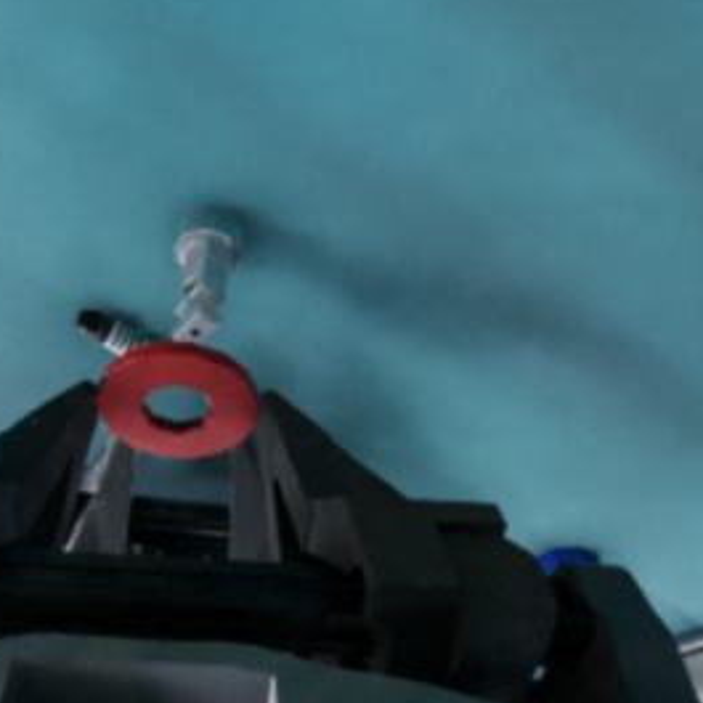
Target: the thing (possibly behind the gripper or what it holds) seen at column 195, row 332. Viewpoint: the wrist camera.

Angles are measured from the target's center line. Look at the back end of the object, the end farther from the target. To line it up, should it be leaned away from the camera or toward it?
Toward it

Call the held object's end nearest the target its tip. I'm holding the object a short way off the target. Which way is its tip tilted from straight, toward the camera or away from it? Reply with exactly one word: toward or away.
toward

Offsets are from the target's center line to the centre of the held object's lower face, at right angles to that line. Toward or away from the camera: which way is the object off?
Away from the camera

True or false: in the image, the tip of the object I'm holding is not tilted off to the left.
False

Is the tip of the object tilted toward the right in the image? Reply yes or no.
no

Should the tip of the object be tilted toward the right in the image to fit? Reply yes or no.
yes

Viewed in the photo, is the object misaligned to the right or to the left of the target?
Left

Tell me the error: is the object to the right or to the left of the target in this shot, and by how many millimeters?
To the left, 2.1 millimeters

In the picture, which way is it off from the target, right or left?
left
